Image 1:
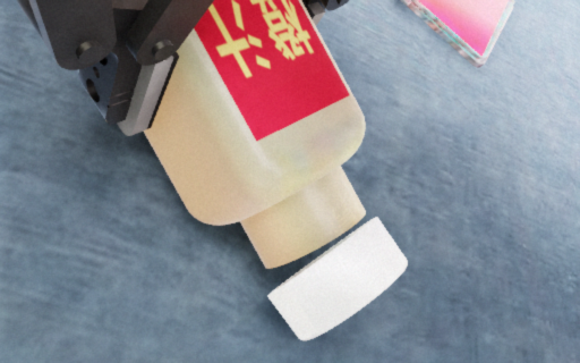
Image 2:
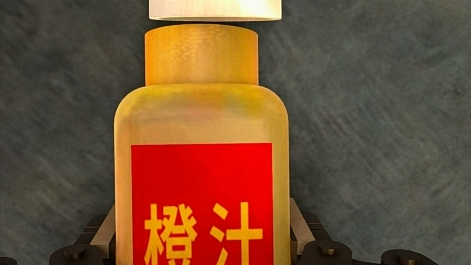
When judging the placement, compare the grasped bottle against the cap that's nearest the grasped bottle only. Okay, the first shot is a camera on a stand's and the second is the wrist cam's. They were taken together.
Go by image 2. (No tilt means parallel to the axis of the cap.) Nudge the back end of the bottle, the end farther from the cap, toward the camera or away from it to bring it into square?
Away from it
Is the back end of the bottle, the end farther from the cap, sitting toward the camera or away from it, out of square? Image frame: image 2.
Toward the camera
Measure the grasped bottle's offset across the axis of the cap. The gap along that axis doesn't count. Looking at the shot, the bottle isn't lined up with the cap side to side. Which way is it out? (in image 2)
Left
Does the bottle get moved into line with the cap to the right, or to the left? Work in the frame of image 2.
right
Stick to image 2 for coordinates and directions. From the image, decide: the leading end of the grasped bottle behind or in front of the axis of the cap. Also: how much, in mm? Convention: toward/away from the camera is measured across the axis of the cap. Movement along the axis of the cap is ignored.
behind, 4.0 mm
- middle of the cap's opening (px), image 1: [322, 255]
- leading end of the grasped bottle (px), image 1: [315, 238]
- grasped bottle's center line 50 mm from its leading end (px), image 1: [235, 94]
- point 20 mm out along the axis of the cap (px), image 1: [282, 200]
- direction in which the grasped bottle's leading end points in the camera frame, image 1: [0.48, 0.87, 0.04]
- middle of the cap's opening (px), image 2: [215, 19]
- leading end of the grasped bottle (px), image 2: [201, 37]
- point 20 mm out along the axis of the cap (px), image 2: [216, 85]
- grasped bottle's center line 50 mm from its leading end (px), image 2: [204, 196]
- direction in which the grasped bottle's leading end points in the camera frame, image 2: [-0.01, -1.00, -0.01]
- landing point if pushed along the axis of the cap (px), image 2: [201, 19]
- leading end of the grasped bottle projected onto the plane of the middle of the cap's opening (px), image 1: [325, 252]
